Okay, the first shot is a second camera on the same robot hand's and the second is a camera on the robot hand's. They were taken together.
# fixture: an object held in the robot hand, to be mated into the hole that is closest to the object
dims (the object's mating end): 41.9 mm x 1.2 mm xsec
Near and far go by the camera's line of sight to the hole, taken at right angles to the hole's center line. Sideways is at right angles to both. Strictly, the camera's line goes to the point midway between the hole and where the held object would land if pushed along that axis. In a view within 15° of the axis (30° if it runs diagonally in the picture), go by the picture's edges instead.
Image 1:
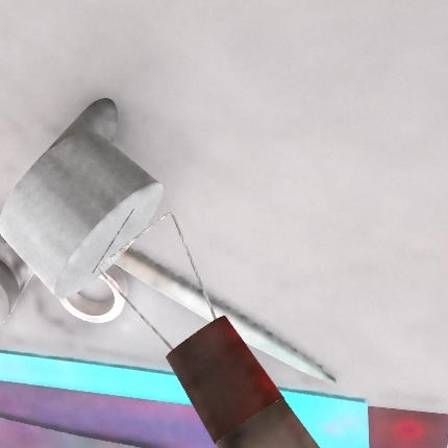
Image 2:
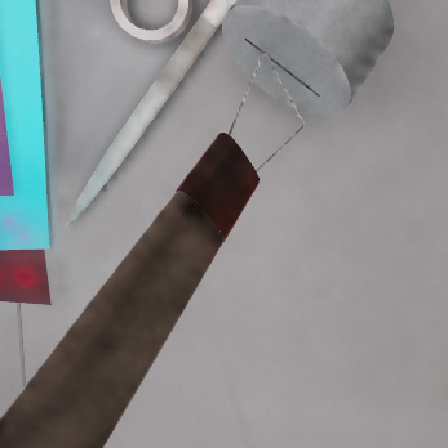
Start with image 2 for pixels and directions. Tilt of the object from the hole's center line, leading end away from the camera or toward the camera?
Away
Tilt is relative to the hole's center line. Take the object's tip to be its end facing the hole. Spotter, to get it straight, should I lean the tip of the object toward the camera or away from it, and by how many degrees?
Toward the camera, 22.7°
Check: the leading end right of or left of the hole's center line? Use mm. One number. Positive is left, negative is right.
-7.1
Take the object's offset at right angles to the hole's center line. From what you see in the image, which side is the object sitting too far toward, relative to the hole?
The right
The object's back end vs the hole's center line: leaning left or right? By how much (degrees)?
Right, 0.7°
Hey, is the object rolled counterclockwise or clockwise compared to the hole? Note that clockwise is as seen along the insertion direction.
Clockwise
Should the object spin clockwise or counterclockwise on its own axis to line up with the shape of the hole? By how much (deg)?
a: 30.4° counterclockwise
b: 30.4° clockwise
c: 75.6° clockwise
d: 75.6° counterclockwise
a
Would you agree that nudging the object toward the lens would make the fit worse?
No
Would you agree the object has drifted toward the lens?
No
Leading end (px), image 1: (132, 238)
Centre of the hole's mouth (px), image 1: (112, 242)
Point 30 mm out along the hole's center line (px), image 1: (162, 291)
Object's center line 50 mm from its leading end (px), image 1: (198, 341)
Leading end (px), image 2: (286, 89)
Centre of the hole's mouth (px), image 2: (282, 67)
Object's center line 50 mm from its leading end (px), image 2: (236, 161)
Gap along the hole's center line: 6.1 mm
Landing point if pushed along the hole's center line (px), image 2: (293, 79)
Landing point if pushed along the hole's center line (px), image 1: (122, 229)
